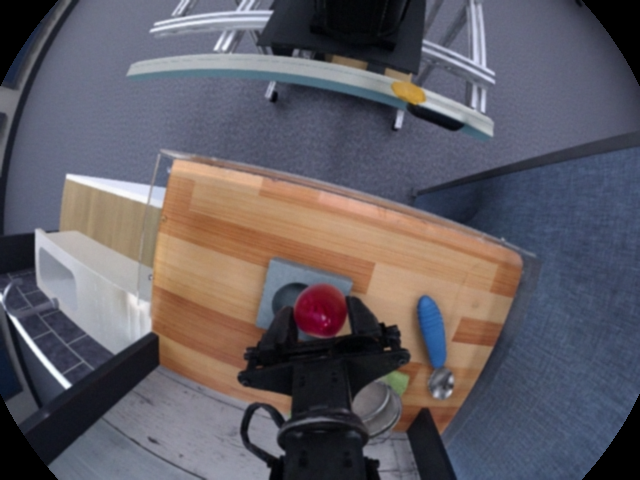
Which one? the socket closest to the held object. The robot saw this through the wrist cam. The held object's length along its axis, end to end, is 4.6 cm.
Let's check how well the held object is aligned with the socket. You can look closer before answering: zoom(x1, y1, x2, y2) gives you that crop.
zoom(230, 210, 390, 370)
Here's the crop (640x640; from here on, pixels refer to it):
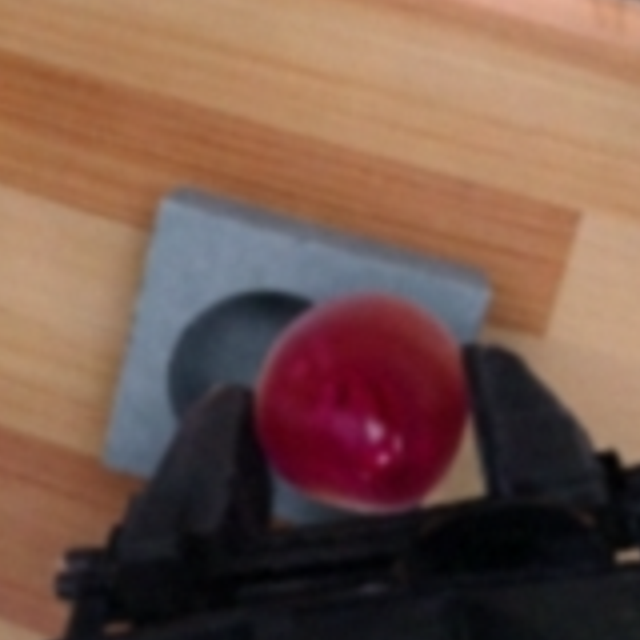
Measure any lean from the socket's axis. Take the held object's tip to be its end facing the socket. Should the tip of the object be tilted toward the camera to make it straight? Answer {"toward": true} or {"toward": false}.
{"toward": true}
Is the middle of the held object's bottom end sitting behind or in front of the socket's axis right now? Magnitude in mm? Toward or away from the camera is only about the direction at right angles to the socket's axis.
6.7 mm in front
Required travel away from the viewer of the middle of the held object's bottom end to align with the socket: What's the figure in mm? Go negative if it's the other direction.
6.7
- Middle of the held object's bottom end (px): [365, 391]
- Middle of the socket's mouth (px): [266, 387]
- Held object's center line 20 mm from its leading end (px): [362, 419]
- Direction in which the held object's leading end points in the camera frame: [0.03, 0.01, 1.00]
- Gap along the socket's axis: 5.5 mm
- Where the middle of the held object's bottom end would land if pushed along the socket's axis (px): [366, 382]
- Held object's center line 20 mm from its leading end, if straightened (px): [360, 429]
